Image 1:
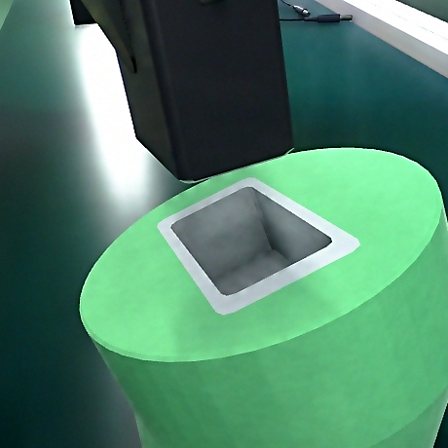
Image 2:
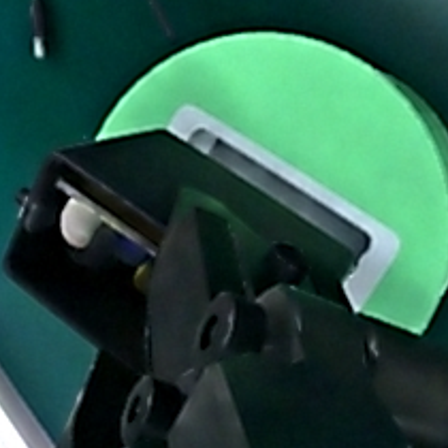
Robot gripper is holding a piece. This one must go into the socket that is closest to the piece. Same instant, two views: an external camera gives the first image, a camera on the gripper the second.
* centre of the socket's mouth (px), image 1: [238, 232]
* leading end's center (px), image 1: [204, 146]
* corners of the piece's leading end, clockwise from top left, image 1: [135, 141], [220, 117], [300, 154], [181, 189]
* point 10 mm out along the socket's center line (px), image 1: [226, 200]
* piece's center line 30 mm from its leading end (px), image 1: [180, 20]
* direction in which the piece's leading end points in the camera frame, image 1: [0.23, 0.89, 0.40]
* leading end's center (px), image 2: [228, 238]
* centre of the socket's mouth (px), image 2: [254, 228]
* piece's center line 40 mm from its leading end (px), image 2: [135, 296]
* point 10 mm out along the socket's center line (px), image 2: [245, 231]
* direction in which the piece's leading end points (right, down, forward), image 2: [0.45, -0.18, 0.87]
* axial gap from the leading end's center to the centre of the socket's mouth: 25.5 mm
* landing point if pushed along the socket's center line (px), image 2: [254, 228]
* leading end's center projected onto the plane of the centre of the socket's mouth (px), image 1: [238, 231]
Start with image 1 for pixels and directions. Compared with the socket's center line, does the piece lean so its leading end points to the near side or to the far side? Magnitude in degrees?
near side, 0.8 degrees
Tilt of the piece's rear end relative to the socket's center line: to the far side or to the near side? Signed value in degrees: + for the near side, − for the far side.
-0.8
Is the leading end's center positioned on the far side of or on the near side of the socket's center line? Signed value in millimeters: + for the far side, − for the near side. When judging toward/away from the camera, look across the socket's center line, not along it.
0.1
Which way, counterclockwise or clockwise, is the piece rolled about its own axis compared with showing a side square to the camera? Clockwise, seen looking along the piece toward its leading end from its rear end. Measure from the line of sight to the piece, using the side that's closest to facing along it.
counterclockwise
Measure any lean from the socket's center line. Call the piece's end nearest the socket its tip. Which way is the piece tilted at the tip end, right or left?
Left
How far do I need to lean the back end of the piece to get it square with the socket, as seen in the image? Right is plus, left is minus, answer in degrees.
-10.9°
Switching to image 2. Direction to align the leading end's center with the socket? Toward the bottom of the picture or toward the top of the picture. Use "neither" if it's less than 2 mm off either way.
neither
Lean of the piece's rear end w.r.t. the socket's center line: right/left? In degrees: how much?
left, 7.0 degrees
